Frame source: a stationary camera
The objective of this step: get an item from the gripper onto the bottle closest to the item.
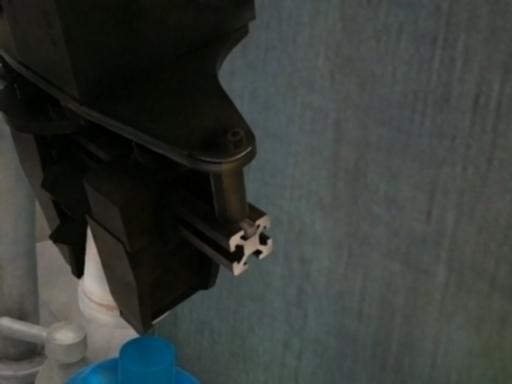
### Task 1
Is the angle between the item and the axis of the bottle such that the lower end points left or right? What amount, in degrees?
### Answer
right, 1°
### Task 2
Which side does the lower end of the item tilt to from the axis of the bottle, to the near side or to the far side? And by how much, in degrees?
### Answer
far side, 3°
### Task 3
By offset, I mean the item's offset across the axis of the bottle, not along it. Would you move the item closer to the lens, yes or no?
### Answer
Yes
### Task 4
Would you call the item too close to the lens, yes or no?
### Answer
No
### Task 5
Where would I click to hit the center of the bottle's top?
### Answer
x=147, y=351
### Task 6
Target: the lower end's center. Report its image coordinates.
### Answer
x=126, y=300
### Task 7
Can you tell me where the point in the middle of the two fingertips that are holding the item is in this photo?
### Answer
x=140, y=279
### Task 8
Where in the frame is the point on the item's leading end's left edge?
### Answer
x=79, y=301
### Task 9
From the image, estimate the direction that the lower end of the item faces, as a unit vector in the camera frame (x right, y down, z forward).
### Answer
[-0.07, 0.87, 0.49]
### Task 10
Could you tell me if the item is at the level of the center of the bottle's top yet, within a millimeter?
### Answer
no
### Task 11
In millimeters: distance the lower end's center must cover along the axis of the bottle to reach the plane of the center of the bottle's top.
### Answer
16 mm
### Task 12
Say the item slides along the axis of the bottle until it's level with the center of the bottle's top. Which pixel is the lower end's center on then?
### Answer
x=125, y=349
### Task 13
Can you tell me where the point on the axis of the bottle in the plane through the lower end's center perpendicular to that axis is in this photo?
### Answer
x=149, y=302
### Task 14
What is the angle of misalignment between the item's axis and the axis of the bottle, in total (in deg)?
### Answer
4°
